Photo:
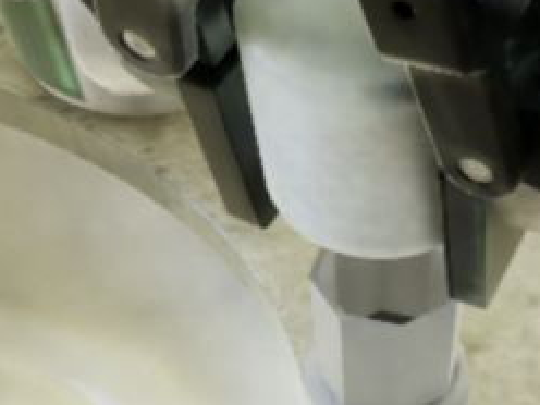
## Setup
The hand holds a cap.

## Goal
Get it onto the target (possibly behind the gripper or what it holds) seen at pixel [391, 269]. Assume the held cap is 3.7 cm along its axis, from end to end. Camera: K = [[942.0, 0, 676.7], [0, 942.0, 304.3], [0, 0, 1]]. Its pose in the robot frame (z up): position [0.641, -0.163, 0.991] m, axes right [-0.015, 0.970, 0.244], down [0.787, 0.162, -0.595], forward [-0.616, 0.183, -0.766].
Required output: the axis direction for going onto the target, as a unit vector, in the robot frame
[0.00, 0.00, -1.00]
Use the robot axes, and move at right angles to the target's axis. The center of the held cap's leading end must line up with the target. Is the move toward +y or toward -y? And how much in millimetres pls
+y, 1.5 mm
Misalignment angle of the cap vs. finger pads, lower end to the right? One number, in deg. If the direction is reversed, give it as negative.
-1
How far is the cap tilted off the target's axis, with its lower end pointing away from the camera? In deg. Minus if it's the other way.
+3
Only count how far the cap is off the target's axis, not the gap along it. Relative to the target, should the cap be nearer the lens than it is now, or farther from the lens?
Farther
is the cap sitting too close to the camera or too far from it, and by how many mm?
too close to the camera, 3.7 mm
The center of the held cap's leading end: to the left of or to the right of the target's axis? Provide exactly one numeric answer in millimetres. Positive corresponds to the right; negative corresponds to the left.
-2.3
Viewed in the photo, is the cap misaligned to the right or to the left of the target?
Left
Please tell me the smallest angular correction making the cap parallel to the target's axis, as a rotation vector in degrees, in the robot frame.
[-2, -3, 0]
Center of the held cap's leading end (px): (379, 181)
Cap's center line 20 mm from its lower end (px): (373, 94)
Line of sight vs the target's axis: 39°
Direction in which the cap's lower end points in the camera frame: [-0.21, 0.55, 0.80]
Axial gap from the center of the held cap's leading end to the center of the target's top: 28.3 mm
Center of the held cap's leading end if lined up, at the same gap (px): (393, 166)
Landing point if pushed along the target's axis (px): (379, 283)
